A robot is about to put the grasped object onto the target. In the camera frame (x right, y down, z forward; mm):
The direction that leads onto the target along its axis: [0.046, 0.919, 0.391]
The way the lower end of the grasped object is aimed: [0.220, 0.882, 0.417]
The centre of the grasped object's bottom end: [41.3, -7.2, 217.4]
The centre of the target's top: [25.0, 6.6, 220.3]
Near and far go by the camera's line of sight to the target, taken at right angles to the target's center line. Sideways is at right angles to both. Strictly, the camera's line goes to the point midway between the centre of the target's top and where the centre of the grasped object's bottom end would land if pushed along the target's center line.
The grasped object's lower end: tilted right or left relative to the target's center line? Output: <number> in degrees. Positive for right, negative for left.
+10

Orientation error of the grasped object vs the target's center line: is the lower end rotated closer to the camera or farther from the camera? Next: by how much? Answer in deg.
Farther, 4°

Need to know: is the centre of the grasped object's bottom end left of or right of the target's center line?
Right

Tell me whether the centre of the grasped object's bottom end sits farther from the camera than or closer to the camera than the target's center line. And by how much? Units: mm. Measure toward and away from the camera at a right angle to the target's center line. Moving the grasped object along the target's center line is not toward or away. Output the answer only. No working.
Farther, 5 mm
